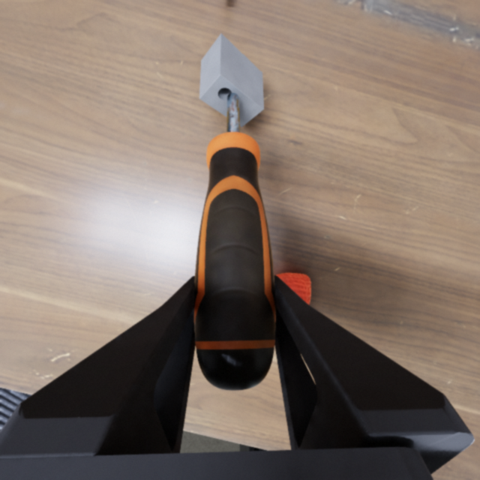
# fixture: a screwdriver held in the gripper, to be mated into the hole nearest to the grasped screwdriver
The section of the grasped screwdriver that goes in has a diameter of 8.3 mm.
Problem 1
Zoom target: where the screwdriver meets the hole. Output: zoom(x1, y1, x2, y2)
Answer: zoom(190, 60, 290, 160)
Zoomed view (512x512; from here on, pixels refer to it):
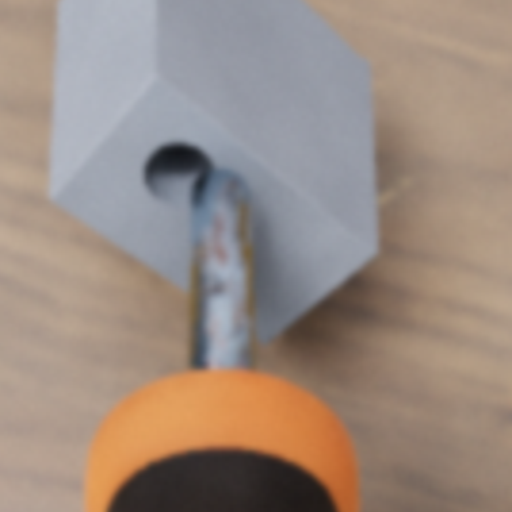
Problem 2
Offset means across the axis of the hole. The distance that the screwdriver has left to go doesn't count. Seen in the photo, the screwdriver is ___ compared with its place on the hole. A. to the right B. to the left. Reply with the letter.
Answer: A
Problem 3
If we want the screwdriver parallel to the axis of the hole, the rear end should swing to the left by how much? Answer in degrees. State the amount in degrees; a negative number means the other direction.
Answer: 0
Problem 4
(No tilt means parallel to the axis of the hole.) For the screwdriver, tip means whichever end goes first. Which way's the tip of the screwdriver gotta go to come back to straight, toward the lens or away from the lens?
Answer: Toward
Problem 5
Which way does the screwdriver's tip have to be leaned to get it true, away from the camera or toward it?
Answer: Toward
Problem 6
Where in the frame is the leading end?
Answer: (220, 197)
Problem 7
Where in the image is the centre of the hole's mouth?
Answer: (180, 176)
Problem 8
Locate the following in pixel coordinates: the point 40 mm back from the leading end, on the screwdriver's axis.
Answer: (222, 417)
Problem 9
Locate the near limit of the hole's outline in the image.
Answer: (179, 143)
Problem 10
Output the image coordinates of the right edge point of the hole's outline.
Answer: (216, 177)
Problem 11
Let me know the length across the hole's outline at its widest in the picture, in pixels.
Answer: 73 px
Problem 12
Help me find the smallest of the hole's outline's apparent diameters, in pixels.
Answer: 63 px
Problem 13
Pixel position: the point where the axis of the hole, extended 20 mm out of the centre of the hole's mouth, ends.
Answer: (178, 299)
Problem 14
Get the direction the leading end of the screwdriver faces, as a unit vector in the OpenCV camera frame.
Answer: [-0.02, -0.92, 0.40]
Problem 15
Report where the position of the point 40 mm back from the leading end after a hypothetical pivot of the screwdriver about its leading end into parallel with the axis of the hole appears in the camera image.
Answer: (220, 452)
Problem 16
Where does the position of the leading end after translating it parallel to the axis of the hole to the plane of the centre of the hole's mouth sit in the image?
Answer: (220, 186)
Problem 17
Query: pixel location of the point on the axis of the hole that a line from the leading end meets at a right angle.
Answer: (180, 186)
